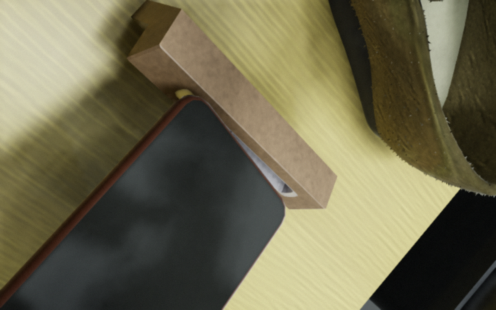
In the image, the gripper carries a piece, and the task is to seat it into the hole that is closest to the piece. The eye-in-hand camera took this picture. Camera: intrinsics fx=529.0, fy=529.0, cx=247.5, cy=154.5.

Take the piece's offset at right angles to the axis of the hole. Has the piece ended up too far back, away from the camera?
No
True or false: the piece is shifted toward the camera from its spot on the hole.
True
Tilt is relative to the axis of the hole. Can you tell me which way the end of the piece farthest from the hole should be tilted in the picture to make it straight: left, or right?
Right
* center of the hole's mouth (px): [240, 148]
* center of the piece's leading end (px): [243, 152]
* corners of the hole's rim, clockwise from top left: [178, 97], [192, 93], [294, 192], [280, 193]
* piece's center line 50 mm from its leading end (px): [170, 243]
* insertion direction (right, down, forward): [0.37, -0.81, 0.46]
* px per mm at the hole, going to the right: 2.2
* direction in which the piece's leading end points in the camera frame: [0.55, -0.71, 0.44]
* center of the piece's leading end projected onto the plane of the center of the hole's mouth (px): [250, 136]
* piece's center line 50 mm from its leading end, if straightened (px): [193, 256]
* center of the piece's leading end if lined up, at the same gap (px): [233, 163]
